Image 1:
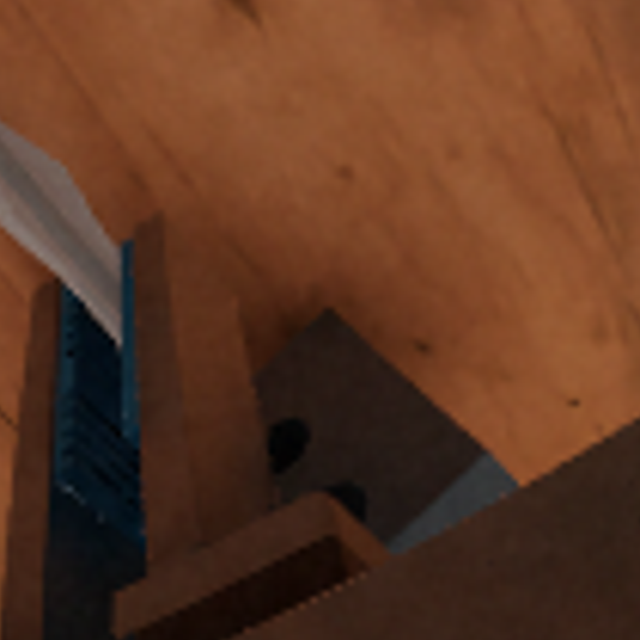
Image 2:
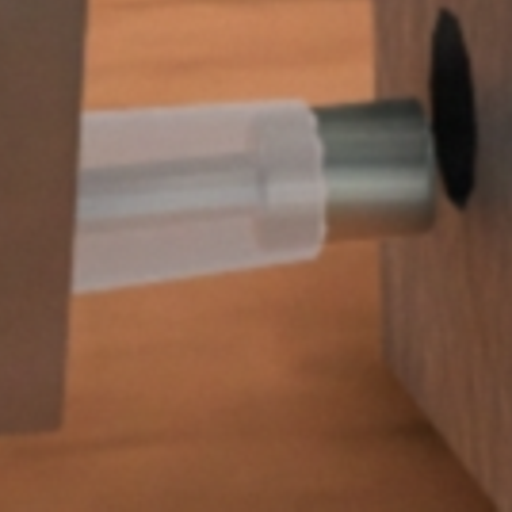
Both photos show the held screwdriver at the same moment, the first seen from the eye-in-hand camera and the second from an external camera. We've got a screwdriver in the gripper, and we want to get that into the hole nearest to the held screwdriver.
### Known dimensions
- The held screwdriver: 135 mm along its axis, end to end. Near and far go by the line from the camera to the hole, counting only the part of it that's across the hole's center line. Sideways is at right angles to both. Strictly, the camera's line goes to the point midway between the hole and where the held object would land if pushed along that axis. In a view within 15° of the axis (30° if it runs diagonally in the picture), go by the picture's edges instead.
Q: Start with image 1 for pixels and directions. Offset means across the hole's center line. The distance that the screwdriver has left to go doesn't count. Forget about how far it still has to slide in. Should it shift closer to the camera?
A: Yes
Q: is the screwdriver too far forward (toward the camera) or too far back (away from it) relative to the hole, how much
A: too far back, 3.0 mm
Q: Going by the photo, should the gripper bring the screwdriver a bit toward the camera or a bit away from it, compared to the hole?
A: A bit toward the camera, 3.0 mm.
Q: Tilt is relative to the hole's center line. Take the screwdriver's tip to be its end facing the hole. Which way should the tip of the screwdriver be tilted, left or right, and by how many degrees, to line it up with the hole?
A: Right, 2.3 degrees
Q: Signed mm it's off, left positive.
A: 3.4 mm
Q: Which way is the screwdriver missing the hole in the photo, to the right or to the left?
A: It's missing it to the left.
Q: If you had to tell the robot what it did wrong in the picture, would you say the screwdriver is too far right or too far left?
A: I'd say it's too far left.
